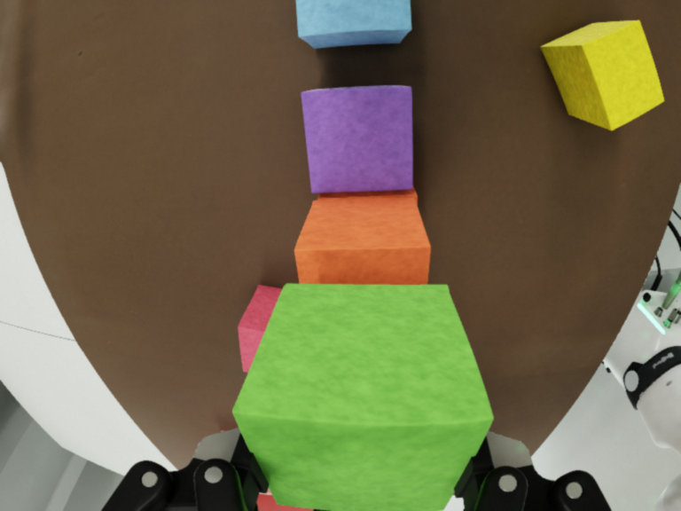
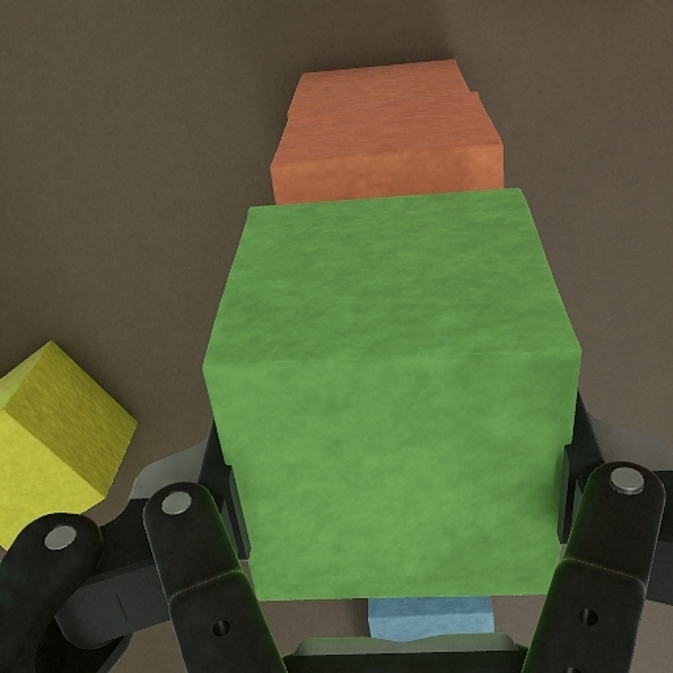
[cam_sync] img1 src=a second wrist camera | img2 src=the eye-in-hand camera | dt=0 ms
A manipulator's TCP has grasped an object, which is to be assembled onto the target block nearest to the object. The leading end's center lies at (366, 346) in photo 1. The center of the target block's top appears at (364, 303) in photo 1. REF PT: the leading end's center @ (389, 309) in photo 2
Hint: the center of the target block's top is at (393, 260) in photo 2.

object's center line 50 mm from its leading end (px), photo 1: (362, 448)
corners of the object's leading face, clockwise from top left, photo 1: (285, 282), (448, 283), (428, 392), (302, 390)
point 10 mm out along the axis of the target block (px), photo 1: (363, 316)
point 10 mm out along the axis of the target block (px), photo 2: (393, 276)
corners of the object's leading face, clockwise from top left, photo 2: (248, 205), (520, 186), (510, 398), (283, 410)
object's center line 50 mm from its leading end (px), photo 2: (396, 449)
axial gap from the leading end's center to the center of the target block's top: 29.1 mm
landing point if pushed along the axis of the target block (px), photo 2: (389, 260)
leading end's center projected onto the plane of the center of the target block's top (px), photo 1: (366, 303)

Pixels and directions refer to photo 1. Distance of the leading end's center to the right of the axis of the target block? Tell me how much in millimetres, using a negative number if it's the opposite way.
1.1

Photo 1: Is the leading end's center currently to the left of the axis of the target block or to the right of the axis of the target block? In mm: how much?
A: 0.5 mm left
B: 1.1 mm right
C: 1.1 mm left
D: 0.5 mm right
B

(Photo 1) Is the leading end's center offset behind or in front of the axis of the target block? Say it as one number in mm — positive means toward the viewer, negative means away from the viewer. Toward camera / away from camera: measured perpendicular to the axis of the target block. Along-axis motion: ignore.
-0.1

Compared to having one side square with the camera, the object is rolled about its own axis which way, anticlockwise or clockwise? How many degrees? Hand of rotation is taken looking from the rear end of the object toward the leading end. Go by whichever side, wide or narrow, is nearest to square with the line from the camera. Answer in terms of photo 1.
anticlockwise, 1 degree

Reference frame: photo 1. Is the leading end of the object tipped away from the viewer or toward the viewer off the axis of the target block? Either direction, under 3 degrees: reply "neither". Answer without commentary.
away

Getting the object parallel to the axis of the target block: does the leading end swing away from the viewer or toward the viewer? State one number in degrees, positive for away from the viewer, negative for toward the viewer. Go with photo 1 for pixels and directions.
-5

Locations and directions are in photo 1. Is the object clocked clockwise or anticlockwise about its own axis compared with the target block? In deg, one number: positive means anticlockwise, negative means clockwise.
-1

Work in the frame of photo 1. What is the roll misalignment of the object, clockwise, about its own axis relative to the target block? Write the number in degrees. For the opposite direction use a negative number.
1
